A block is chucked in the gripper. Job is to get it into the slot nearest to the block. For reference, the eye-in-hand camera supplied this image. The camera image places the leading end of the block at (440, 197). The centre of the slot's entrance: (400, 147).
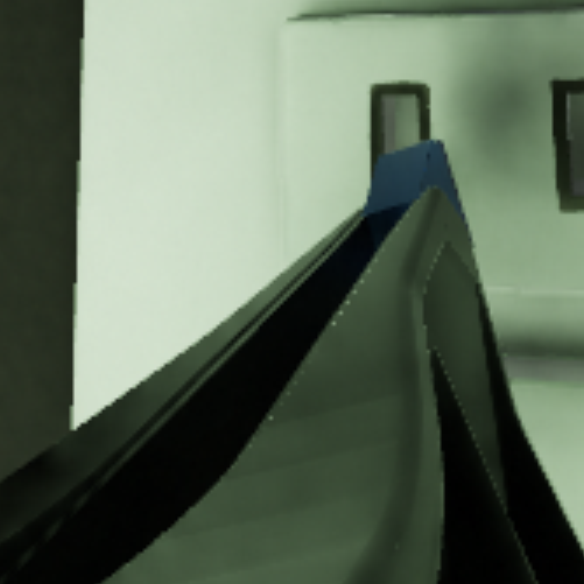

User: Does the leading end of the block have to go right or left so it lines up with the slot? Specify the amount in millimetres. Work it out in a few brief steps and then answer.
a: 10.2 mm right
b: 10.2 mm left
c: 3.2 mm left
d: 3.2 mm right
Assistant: Leading end at (440, 197), slot at (400, 147)
Gap along the axis ≈ 11.8 mm
Pushed straight in, it lands at (452, 180)
Its miss has a component of 52.3 px right
Scale that way ≈ 5.11 px/mm
Offset = 52.3 / 5.11 = 10.2 mm
Final answer: b
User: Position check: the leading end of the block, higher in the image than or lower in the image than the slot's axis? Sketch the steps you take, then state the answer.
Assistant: Leading end at (440, 197), slot at (400, 147)
Gap along the axis ≈ 11.8 mm
Pushed straight in, it lands at (452, 180)
Its miss has a component of 30.2 px toward the bottom of the picture
Scale that way ≈ 5.45 px/mm
Offset = 30.2 / 5.45 = 5.5 mm
Final answer: Lower
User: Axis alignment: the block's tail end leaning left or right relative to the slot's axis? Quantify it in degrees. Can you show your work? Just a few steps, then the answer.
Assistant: Leading end at (440, 197)
10 mm back along its center line: (426, 213)
If it were straight, that would be at (428, 215)
The difference has a component of 2.0 px left
At about 6.04 px/mm, that's 2.0 / 6.04 = 0.3 mm
Its tail end leans asin(0.3 / 10) = 2° that way, so its leading end points right
Final answer: Left, 2°
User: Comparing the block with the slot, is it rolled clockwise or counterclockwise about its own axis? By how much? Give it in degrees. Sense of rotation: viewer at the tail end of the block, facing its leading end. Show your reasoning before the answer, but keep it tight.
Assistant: Across its leading end, its midline runs from (424, 144) to (457, 252)
Matched to the slot, that would run from (439, 142) to (442, 254)
So it's rolled about 17° counterclockwise
Final answer: Counterclockwise, 17°
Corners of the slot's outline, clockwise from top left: (380, 95), (418, 95), (421, 200), (383, 199)
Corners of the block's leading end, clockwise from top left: (407, 149), (442, 139), (475, 247), (439, 258)
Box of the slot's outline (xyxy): [380, 95, 421, 200]
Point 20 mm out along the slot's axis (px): (371, 173)
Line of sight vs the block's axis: 19°
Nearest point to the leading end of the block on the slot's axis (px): (384, 162)
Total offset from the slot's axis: 11.6 mm
